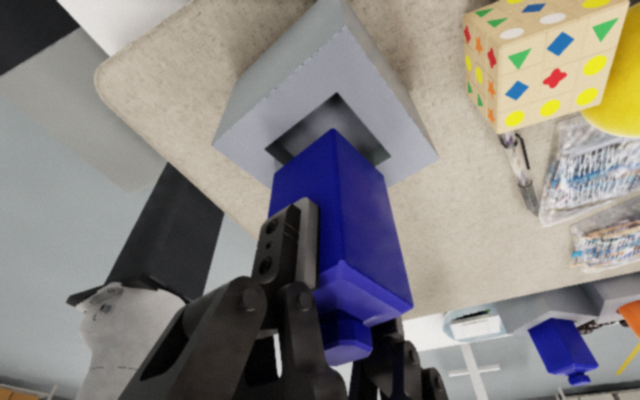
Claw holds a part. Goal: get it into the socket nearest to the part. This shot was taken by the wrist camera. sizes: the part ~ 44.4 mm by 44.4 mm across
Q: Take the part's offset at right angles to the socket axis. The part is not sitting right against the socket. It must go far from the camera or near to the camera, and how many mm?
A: Near to the camera, by 12.2 mm.
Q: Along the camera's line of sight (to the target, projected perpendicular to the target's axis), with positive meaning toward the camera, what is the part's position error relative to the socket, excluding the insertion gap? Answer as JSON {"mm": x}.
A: {"mm": -12.2}
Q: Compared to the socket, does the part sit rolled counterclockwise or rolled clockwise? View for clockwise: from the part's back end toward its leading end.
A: counterclockwise
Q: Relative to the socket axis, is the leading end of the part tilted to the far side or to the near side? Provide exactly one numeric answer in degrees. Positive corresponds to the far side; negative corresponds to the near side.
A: +0.4
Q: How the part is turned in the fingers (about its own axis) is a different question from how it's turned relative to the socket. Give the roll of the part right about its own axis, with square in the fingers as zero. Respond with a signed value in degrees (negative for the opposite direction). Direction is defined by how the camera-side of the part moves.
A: -0.8
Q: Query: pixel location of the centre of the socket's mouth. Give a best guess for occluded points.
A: (328, 152)
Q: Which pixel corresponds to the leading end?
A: (329, 174)
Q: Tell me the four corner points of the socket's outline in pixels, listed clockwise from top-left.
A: (263, 148), (336, 91), (392, 156), (322, 198)
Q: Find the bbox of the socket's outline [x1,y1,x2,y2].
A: [263, 91, 392, 198]
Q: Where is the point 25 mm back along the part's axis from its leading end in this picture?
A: (330, 207)
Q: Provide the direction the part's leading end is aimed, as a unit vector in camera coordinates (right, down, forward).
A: [-0.01, -0.71, 0.70]
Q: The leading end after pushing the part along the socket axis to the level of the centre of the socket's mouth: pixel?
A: (328, 170)
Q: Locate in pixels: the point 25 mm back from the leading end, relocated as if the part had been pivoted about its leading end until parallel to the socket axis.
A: (331, 207)
